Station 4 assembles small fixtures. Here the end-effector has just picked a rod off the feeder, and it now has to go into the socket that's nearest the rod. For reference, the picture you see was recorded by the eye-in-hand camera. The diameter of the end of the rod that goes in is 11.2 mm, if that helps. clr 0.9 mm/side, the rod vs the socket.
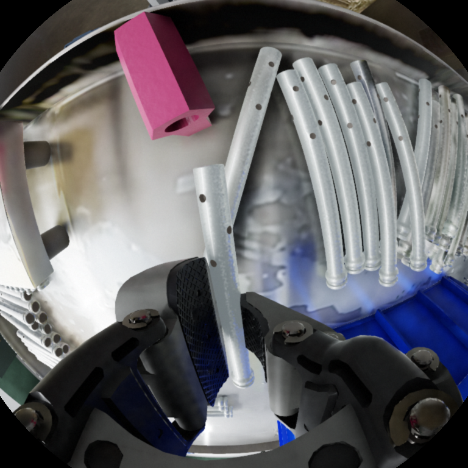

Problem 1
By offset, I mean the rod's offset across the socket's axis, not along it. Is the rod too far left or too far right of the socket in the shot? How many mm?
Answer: Right, 3 mm

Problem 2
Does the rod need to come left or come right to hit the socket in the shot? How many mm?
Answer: Left, 3 mm

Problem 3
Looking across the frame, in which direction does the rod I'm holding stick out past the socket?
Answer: To the right.

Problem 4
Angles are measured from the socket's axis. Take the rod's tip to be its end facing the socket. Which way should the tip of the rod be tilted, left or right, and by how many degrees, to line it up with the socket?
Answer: Left, 16 degrees

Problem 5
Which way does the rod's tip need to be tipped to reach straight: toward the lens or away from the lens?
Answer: Toward the lens, by 3°.

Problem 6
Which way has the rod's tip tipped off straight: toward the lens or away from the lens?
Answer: Away from the lens, by 3°.

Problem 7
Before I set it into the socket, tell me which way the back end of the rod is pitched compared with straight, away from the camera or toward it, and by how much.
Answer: Toward the camera by 3°
